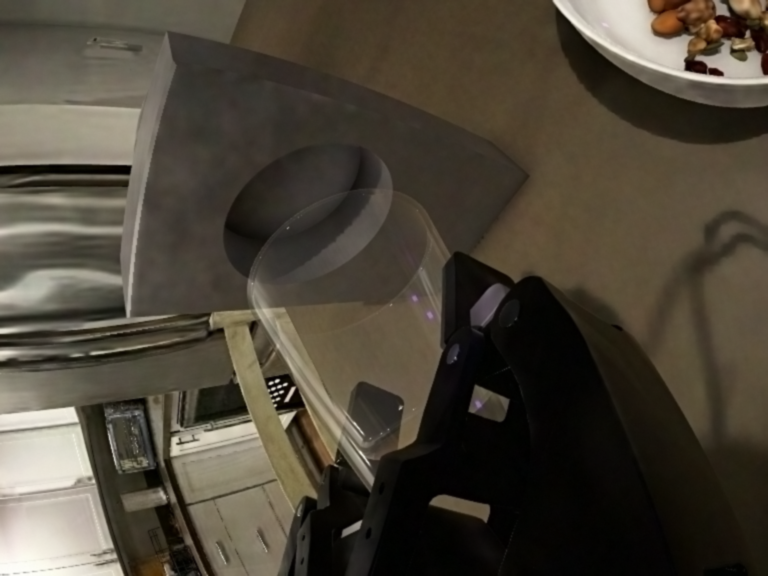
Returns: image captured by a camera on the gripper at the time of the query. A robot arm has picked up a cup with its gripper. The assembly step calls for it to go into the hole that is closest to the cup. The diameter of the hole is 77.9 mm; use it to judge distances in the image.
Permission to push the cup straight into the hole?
Not yet. Tilt the cup's tail end 5° away from the viewer, pivoting on its leading end. Then push it straight in.

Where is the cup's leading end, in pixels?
(345, 272)

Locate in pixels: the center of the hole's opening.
(312, 222)

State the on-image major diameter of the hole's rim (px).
183 px

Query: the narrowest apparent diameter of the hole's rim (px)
124 px

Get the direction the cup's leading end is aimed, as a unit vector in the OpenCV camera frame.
[-0.45, -0.70, 0.55]

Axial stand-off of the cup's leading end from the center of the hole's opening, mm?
31 mm

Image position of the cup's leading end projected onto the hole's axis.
(344, 274)

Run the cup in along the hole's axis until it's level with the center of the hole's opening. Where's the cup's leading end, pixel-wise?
(313, 220)
